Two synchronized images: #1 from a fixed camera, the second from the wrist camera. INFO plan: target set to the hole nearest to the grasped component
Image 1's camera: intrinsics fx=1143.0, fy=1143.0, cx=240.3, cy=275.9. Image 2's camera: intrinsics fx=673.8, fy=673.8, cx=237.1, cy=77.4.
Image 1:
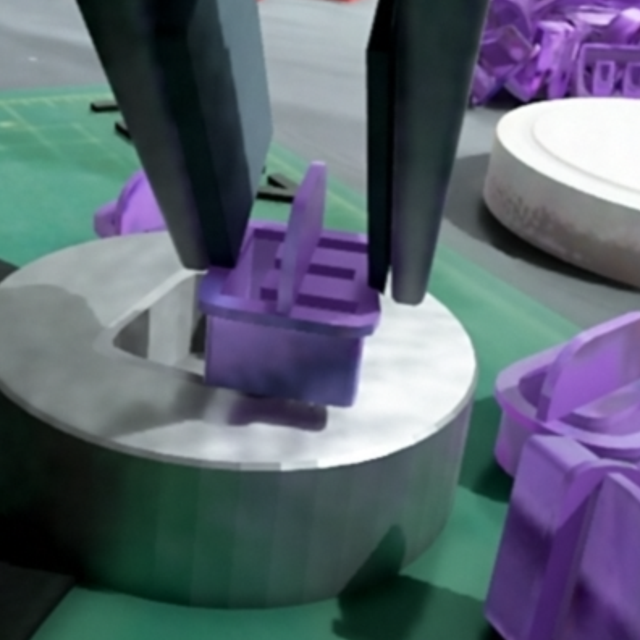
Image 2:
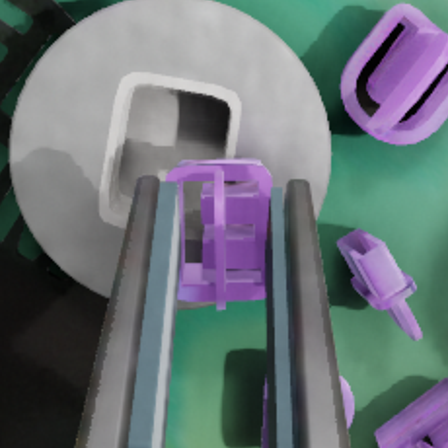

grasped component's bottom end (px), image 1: [293, 350]
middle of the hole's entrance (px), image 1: [228, 324]
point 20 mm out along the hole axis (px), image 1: [240, 188]
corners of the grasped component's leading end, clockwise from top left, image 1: [241, 300], [374, 320], [354, 409], [200, 384]
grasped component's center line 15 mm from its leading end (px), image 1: [303, 241]
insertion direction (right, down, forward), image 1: [-0.08, 0.91, 0.41]
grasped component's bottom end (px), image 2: [221, 214]
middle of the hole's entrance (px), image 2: [170, 157]
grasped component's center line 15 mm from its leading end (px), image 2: [220, 240]
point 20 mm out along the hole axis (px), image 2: [162, 182]
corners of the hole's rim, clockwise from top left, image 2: [127, 80], [237, 100], [212, 232], [104, 214]
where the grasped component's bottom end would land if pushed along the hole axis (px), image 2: [221, 209]
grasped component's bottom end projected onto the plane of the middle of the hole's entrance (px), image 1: [290, 376]
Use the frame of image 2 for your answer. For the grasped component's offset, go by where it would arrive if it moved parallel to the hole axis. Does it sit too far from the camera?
Yes.
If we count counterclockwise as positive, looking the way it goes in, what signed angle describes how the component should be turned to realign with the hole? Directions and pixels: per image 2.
-11°
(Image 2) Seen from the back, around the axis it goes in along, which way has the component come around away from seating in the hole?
Counterclockwise
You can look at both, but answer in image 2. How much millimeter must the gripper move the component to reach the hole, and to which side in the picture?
12.4 mm to the left
